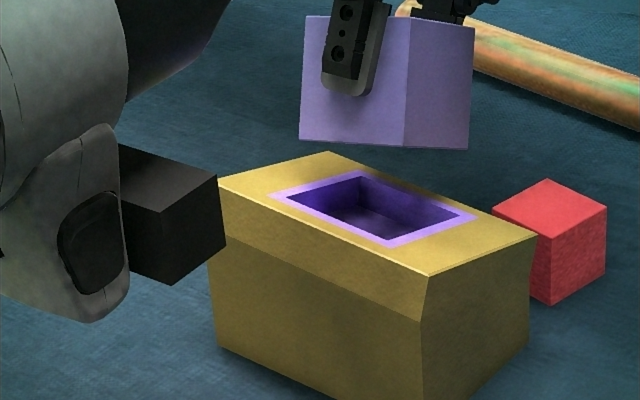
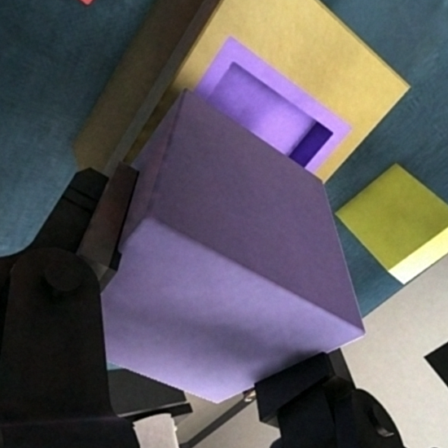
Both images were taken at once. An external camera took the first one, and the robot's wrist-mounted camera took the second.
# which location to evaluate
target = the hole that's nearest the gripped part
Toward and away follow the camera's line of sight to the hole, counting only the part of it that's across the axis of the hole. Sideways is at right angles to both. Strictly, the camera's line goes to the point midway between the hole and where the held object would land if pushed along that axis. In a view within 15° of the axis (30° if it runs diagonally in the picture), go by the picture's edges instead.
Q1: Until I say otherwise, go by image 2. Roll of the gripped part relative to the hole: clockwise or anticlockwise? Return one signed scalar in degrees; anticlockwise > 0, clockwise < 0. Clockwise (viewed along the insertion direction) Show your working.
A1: Across its leading end, its midline runs from (140, 150) to (268, 225)
Matched to the hole, that would run from (141, 149) to (267, 225)
So it's rolled about 1° anticlockwise
So: 1
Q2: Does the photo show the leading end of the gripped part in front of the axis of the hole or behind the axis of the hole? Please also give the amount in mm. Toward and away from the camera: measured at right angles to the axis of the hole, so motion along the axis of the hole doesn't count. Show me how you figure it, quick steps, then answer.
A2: Image 2: leading end at (208, 190), hole at (244, 156)
Image 1: leading end at (383, 145), hole at (373, 206)
Let g be the gap along the axis, d the offset away from image 2's camera, and s the offset to the right in image 2
s ≈ -16.6 mm
In image 2 it looks 2.5 mm out along the axis: 0.55 g + 0.83 d + 0.09 s = 2.5
In image 1 it looks 25.2 mm out along the axis: 0.94 g - 0.16 d - 0.3 s = 25.2
Solving: g = 20.1 mm, d = -8.5 mm
So: In front, 8.5 mm
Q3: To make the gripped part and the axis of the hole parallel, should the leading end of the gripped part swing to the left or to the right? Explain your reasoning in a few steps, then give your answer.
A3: Leading end at (208, 190)
50 mm back along its center line: (191, 336)
If it were straight, that would be at (261, 319)
The difference has a component of 71.4 px to the left
At about 4.67 px/mm, that's 71.4 / 4.67 = 15.3 mm
Its tail end leans asin(15.3 / 50) = 18° that way, so its leading end points to the right
So: Left
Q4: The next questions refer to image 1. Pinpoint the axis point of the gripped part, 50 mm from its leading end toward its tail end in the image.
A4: (391, 21)
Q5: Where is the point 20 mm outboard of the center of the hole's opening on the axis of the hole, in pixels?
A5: (382, 159)
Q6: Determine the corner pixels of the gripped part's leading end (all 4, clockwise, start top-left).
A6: (297, 140), (367, 143), (468, 150), (402, 147)
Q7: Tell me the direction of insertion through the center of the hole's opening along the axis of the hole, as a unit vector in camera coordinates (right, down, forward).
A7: [-0.15, 0.93, 0.34]
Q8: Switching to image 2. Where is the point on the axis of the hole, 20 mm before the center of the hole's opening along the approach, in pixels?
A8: (263, 184)
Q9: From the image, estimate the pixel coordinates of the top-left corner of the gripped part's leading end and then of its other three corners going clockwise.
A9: (185, 86), (323, 179), (224, 261), (106, 199)
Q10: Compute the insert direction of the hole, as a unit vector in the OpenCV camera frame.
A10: [-0.19, -0.53, 0.82]
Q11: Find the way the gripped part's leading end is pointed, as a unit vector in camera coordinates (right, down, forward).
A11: [0.10, -0.63, 0.77]
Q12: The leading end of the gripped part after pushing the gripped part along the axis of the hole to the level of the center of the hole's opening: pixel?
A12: (196, 161)
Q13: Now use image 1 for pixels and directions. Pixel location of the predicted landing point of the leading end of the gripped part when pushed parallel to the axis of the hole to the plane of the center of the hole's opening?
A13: (375, 191)
